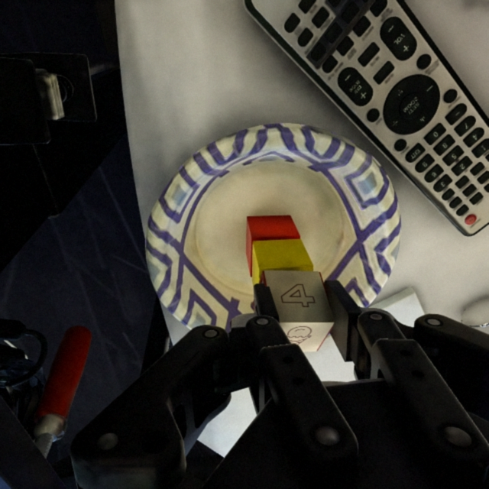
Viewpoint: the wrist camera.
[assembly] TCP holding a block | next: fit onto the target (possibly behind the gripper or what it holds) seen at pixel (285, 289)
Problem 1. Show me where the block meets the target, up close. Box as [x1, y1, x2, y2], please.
[210, 220, 360, 370]
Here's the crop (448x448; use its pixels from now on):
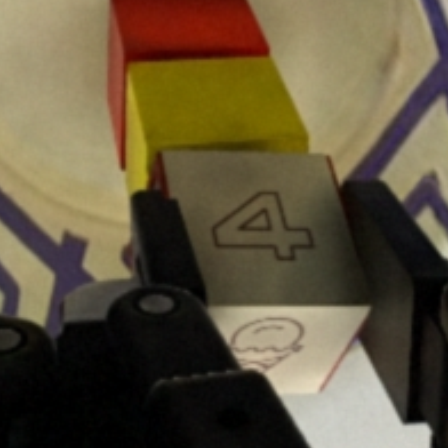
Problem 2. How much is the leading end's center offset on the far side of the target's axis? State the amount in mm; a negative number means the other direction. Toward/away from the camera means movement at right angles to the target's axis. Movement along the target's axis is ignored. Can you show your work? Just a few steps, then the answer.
Leading end at (224, 201), target at (225, 208)
Gap along the axis ≈ 5.6 mm
Pushed straight on, it lands at (217, 181)
Its miss has a component of 27.1 px towards the camera
Scale that way ≈ 4.39 px/mm
Offset = 27.1 / 4.39 = 6.2 mm
So: -6.2
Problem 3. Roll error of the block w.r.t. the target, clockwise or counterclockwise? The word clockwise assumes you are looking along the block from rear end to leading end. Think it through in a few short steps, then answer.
Across its leading end, its midline runs from (140, 200) to (305, 202)
Matched to the target, that would run from (139, 207) to (307, 195)
So it's rolled about 8° clockwise
So: clockwise
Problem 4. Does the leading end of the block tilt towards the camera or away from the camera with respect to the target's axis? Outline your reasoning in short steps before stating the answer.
If it were straight, the block would be seen about 40° from end-on
It's seen about 55° from end-on
Its rear end leans 55 - 40 = 15° away from the camera, so its leading end points towards the camera
So: towards
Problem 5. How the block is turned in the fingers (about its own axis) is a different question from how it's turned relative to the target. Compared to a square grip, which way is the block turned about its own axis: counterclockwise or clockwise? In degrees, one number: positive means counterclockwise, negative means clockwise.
-8
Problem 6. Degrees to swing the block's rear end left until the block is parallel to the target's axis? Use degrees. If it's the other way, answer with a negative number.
-4
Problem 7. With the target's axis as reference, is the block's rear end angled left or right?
left
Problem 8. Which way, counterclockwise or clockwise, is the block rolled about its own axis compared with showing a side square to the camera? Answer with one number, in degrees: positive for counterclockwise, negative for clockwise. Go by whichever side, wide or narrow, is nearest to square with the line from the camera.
-21
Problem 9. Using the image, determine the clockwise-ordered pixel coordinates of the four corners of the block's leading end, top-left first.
(155, 148), (329, 152), (283, 247), (127, 247)
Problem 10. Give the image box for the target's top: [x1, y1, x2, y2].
[143, 136, 312, 275]
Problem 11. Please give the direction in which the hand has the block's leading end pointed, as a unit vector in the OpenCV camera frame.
[-0.10, -0.73, 0.68]
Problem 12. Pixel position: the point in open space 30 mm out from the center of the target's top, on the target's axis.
(262, 327)
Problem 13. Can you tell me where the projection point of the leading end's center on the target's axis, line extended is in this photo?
(231, 228)
